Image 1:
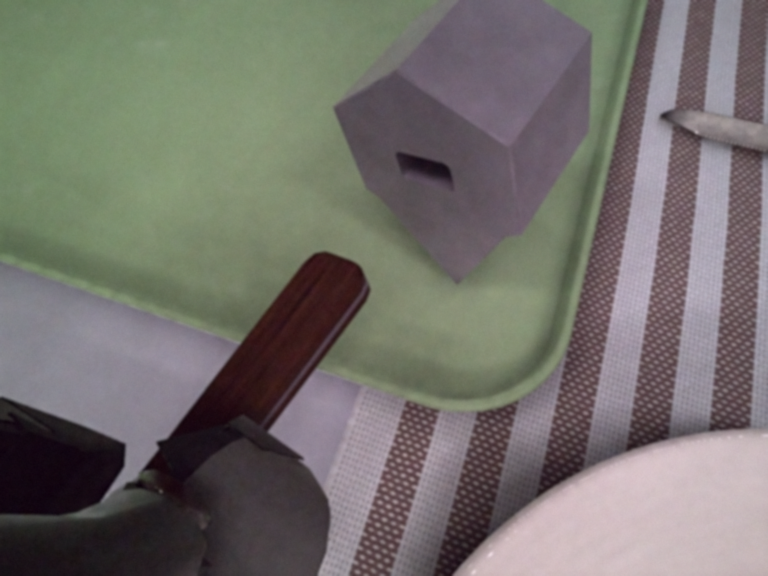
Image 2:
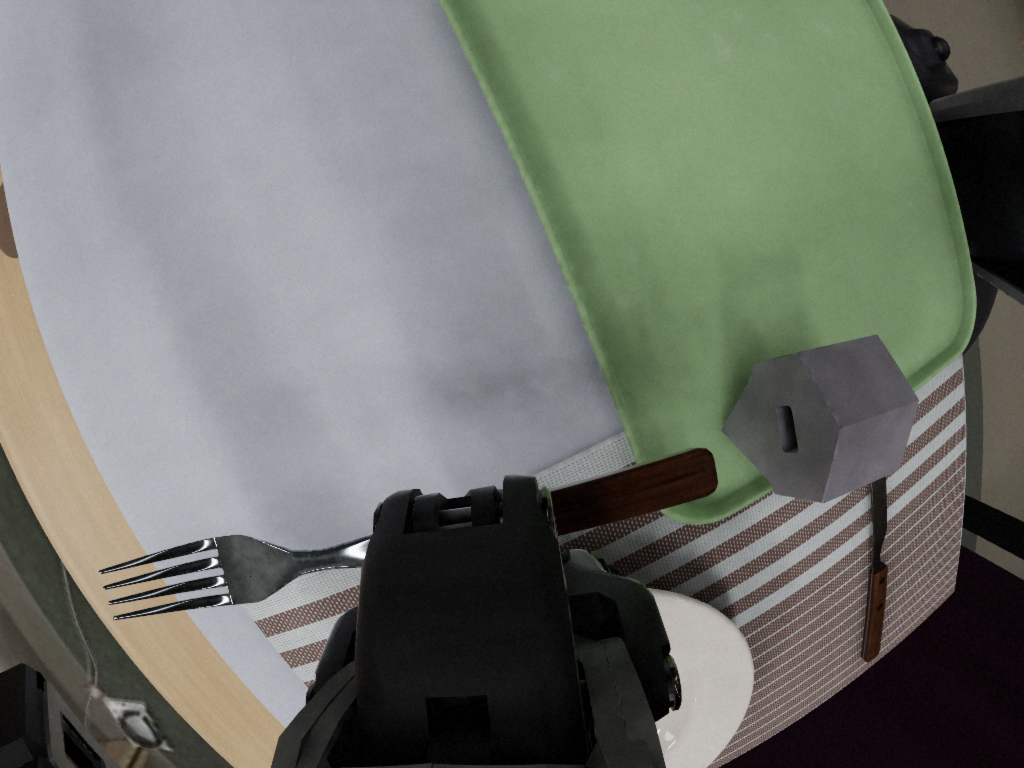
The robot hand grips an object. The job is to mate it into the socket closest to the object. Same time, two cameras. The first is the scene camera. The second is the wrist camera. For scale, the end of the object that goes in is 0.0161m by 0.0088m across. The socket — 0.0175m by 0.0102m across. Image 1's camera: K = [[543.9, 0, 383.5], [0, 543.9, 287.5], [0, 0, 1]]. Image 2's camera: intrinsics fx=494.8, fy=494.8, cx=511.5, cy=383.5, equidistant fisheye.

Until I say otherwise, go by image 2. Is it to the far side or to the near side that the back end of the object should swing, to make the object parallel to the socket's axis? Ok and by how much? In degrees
0°
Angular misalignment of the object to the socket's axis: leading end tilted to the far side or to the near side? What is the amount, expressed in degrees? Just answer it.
0°
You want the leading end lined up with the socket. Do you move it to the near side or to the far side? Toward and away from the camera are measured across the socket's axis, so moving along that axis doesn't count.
far side
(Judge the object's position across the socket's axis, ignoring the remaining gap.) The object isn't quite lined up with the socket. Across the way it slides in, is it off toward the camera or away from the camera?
toward
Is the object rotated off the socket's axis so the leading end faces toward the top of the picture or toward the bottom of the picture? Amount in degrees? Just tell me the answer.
1° up
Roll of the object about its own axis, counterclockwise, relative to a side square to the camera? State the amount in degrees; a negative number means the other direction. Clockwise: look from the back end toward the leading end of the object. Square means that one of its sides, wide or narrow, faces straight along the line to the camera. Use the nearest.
-12
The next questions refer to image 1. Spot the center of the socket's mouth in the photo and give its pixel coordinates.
(424, 171)
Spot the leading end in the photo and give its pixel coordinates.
(347, 265)
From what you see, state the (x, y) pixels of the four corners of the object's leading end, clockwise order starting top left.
(318, 245), (364, 263), (375, 285), (331, 267)
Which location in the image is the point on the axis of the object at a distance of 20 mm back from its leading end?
(295, 334)
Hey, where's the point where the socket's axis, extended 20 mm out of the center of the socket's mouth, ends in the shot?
(383, 224)
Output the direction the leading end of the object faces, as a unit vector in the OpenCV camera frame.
[0.54, -0.76, 0.37]
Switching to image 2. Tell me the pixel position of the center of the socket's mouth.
(786, 429)
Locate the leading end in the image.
(711, 467)
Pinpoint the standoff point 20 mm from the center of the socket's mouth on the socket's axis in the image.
(743, 442)
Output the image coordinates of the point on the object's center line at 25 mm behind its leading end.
(642, 488)
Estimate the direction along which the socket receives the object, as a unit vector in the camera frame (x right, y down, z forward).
[0.98, -0.19, 0.10]
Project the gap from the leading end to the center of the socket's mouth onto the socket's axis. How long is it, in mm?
37.8 mm
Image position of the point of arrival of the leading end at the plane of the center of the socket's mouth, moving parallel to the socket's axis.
(799, 441)
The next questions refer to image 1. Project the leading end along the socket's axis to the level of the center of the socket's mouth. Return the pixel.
(433, 156)
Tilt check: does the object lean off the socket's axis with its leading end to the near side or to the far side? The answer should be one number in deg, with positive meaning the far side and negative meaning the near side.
1
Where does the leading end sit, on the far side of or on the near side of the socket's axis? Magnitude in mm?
7.9 mm to the near side
